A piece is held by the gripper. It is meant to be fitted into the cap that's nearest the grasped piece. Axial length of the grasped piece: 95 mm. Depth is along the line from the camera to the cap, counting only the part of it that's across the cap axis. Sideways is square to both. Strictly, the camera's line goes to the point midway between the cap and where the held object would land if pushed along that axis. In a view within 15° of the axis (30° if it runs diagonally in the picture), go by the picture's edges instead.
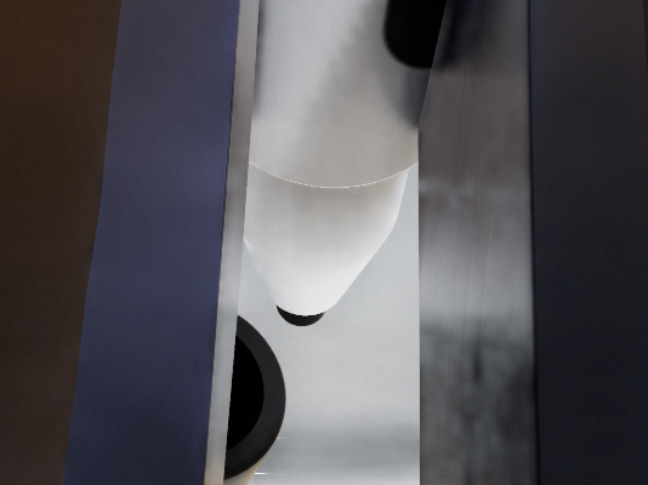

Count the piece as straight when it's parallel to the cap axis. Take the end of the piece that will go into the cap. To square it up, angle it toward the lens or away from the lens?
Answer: Toward the lens
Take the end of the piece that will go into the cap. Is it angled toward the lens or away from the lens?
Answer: Away from the lens
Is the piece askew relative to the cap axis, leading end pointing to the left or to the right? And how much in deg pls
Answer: right, 10°
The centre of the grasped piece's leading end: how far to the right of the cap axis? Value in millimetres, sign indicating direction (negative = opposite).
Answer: 3
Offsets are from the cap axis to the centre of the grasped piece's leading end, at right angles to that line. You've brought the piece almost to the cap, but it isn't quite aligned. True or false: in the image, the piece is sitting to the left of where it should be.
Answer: False
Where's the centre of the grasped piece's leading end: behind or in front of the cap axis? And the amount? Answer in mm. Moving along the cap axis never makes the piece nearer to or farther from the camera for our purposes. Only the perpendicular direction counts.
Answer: behind, 3 mm
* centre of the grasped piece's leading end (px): [299, 317]
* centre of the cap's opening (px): [189, 384]
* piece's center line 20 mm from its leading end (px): [327, 90]
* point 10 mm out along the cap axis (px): [239, 286]
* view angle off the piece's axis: 25°
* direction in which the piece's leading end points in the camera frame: [-0.06, 0.54, 0.84]
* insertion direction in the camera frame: [-0.27, 0.57, 0.77]
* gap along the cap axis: 6 mm
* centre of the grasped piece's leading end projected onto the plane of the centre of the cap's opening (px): [268, 371]
